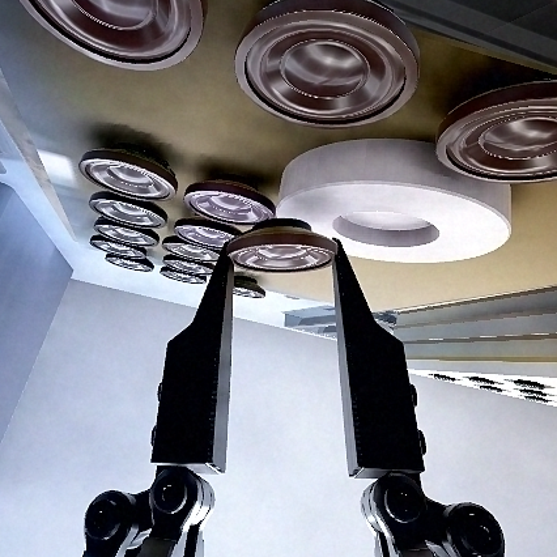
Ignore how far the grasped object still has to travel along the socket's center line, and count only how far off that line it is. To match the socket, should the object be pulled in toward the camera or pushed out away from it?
Pushed out
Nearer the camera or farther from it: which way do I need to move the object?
Farther from it.
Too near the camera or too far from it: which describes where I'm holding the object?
Too near the camera.
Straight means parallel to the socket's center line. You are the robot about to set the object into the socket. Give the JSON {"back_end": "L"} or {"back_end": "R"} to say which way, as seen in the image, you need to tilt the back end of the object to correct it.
{"back_end": "L"}
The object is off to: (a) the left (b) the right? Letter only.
a
